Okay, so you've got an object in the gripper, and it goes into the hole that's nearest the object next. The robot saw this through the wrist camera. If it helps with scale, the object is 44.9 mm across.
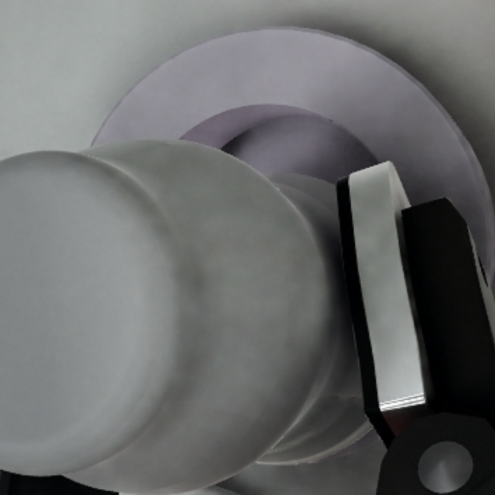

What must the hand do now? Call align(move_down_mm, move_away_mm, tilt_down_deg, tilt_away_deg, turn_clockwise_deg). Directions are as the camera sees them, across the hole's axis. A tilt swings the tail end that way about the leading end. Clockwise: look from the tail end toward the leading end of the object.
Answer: align(-11.2, -0.1, 7, -1, 0)
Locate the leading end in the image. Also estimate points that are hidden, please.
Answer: [274, 316]
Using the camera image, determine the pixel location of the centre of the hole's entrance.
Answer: [262, 245]
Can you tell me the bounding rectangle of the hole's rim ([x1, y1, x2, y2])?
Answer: [133, 103, 406, 387]
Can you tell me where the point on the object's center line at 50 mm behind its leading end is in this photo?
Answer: [126, 312]
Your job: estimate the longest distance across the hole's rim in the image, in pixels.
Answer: 284 px
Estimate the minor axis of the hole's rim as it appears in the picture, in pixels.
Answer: 271 px
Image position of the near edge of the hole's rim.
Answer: [399, 204]
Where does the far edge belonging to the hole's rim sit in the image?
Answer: [138, 283]
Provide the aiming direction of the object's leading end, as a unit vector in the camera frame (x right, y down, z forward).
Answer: [0.35, 0.11, 0.93]
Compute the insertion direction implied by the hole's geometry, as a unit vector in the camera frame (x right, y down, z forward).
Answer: [0.31, -0.01, 0.95]
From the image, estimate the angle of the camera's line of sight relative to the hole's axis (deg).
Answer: 16°
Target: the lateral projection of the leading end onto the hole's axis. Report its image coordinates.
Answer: [255, 247]
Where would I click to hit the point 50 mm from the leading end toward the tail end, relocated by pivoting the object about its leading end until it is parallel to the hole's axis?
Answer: [145, 372]
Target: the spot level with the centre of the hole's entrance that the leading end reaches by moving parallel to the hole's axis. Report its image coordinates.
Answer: [281, 313]
